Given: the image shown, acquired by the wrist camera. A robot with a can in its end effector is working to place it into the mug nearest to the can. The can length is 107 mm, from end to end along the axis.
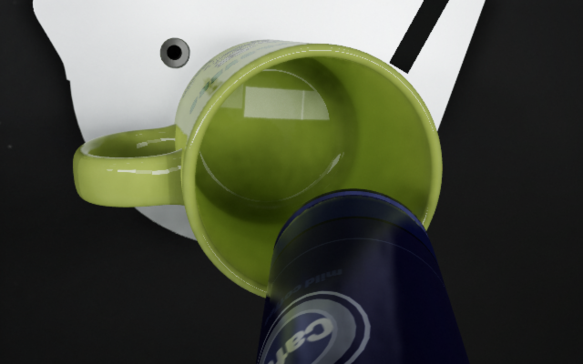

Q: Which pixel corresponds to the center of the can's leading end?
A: [352, 261]
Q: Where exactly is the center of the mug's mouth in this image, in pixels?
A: [318, 180]
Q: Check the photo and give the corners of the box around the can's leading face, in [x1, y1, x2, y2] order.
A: [273, 187, 432, 329]
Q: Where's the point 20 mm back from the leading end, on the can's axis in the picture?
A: [354, 294]
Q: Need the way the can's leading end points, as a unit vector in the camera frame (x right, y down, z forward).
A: [0.04, -0.37, 0.93]
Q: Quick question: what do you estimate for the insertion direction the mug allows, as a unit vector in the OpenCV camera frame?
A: [-0.20, -0.22, 0.95]
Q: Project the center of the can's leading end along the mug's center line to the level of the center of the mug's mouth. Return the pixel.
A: [342, 250]
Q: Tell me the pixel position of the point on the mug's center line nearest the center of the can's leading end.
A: [326, 188]
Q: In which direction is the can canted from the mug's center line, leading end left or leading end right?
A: Right
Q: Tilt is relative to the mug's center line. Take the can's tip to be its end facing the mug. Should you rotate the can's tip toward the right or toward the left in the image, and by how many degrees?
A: Toward the left, 14°
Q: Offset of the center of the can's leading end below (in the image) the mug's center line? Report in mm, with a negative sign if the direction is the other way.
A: 24
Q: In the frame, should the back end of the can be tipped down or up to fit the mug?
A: up
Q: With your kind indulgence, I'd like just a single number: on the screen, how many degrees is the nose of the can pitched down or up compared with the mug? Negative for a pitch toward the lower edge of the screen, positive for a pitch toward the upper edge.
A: +8°
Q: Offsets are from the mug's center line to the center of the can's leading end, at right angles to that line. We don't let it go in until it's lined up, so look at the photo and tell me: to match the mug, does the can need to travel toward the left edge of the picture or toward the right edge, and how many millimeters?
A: Toward the left edge, 9 mm
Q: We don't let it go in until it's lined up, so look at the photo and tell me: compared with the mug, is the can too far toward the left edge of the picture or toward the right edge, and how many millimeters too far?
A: Toward the right edge, 9 mm
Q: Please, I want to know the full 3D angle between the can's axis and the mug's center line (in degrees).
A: 17
